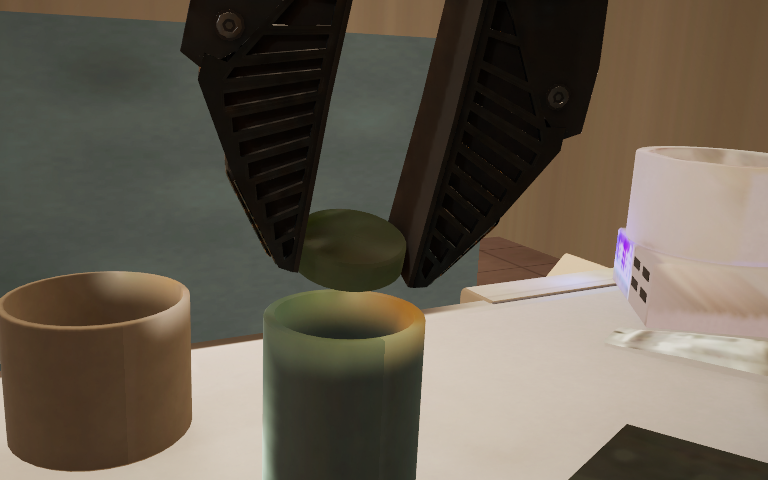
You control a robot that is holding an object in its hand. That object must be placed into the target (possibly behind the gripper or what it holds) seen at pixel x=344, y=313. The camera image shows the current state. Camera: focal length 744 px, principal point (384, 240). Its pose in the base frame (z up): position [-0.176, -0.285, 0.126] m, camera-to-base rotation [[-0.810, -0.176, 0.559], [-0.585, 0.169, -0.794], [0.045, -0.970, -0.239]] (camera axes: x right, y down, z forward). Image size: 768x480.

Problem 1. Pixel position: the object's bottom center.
(346, 260)
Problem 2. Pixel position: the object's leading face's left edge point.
(290, 254)
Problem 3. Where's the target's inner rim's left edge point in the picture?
(274, 311)
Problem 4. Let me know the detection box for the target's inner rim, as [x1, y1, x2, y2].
[274, 291, 414, 339]
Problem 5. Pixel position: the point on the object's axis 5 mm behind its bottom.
(349, 242)
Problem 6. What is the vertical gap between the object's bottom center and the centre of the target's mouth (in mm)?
12.8 mm
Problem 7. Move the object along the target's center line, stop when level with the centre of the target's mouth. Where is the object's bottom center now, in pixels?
(344, 313)
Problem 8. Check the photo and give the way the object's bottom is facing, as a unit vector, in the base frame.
[0.25, -0.16, -0.96]
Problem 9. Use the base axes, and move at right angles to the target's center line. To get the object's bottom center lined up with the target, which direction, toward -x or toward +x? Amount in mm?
-x, 0.1 mm
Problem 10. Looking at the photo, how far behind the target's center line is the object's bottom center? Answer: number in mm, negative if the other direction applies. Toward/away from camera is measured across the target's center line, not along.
0.2
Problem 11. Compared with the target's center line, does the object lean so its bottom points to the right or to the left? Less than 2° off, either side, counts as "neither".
left
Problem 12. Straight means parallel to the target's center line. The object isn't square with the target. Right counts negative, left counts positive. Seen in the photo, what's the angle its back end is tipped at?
-5°
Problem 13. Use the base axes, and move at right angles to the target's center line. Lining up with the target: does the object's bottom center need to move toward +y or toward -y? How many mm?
+y, 0.1 mm
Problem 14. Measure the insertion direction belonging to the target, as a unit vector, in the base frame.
[0.00, 0.00, -1.00]
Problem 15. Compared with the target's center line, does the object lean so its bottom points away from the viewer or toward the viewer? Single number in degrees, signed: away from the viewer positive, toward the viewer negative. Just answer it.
16
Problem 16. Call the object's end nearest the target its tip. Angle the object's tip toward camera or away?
toward
